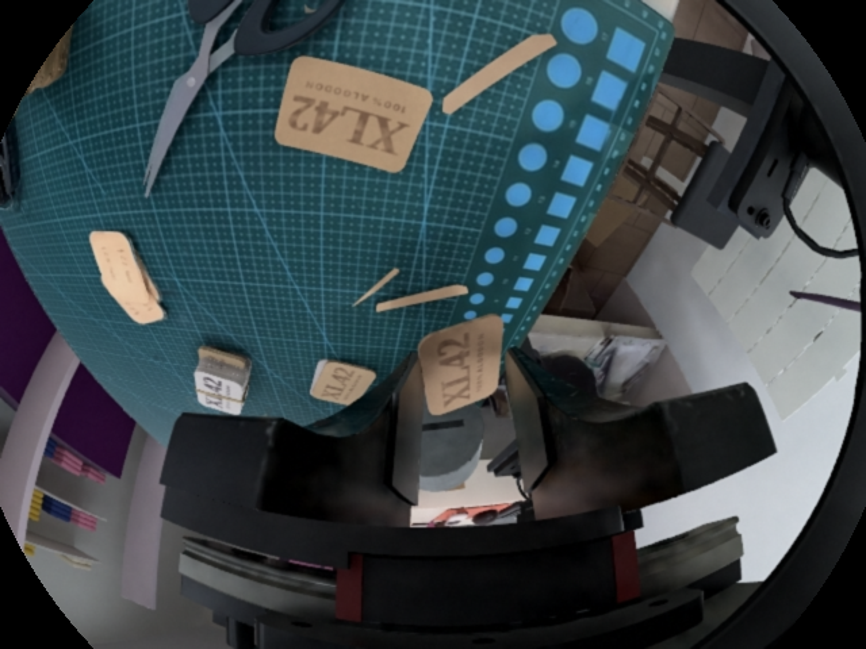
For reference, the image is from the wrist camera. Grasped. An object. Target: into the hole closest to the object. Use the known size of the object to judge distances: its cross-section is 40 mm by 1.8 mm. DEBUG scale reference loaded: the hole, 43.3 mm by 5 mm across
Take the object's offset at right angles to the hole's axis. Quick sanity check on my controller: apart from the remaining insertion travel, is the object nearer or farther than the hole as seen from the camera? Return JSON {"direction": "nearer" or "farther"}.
{"direction": "nearer"}
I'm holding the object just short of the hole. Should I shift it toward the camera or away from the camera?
I should shift it away from the camera.
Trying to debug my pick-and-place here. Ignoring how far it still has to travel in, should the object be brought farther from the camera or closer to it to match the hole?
Farther
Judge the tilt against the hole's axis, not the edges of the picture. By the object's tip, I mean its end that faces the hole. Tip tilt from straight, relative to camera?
7° toward the camera.
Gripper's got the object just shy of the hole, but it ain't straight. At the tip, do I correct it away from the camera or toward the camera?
Away
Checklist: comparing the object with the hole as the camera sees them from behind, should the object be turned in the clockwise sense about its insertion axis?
Yes
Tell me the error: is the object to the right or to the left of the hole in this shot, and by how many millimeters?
To the right, 21 millimeters
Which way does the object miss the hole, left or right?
right
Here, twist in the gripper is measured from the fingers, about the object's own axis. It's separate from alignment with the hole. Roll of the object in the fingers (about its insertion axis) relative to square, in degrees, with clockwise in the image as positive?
-22°
